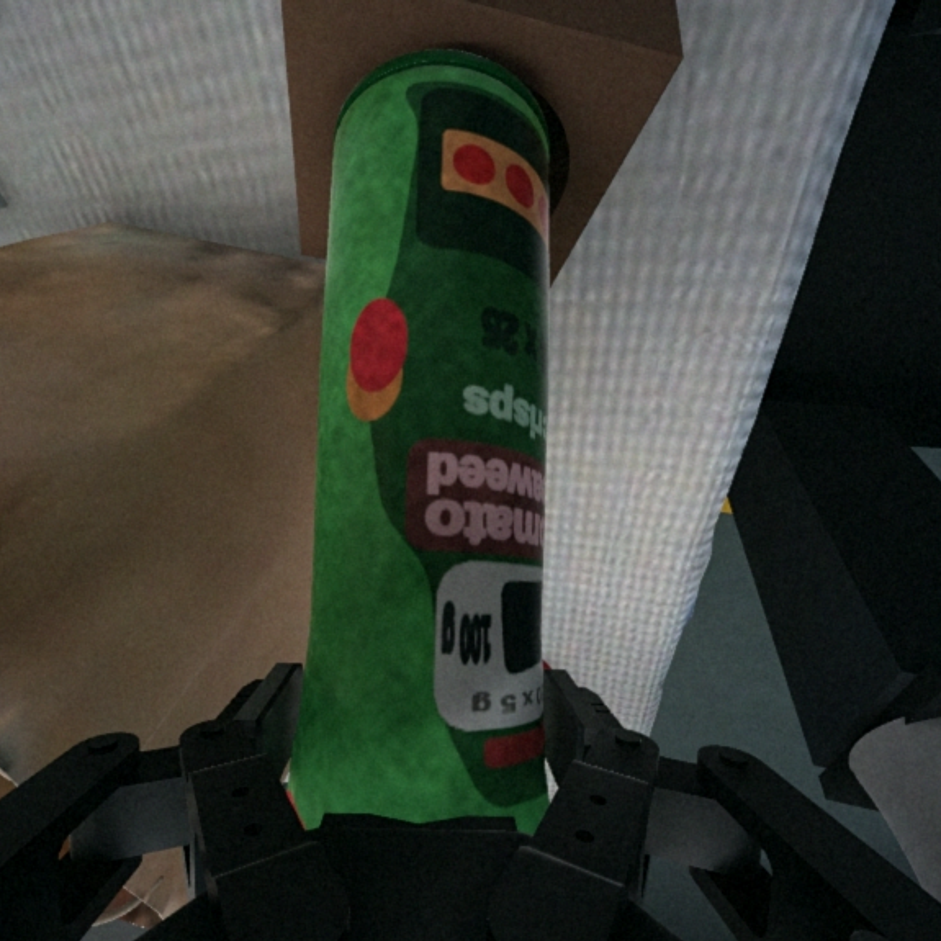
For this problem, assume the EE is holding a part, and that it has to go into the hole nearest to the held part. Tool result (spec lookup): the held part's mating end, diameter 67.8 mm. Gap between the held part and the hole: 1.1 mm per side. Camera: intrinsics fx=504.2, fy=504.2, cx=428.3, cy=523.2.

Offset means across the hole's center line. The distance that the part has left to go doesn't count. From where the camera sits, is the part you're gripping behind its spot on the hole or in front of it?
In front
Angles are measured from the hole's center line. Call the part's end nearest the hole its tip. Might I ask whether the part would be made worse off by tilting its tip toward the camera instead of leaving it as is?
Yes
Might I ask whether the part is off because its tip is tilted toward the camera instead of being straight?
Yes
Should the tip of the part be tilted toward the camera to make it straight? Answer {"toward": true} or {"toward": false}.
{"toward": false}
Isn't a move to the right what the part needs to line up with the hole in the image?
Yes
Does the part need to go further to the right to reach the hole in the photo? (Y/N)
Y
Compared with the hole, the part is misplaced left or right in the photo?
Left
